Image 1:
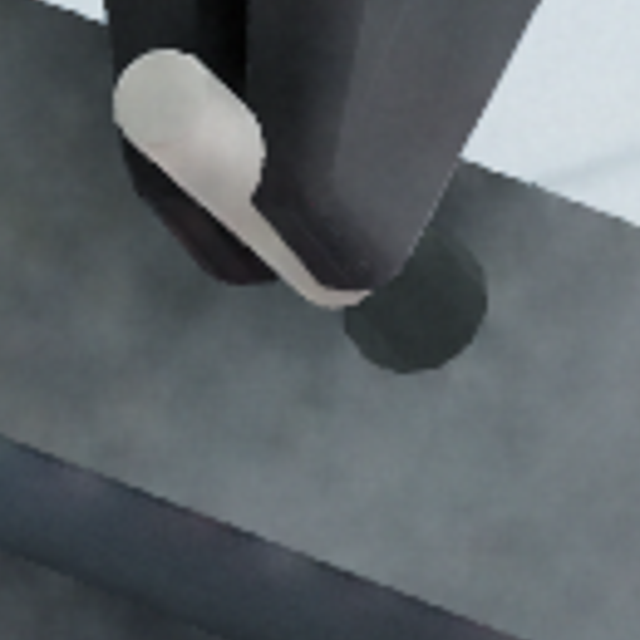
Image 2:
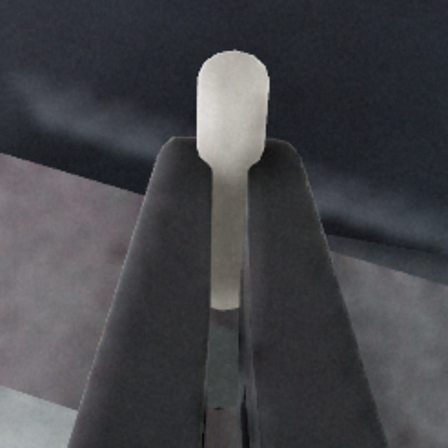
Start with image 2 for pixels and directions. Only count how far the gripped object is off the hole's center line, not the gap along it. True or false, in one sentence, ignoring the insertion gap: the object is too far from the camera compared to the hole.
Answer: True, it is too far from the camera.
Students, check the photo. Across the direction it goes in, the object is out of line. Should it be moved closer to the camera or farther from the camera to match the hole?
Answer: Closer
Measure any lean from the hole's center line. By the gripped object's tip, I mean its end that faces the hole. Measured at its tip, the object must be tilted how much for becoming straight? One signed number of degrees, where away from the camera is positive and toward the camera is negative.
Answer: +1.5°
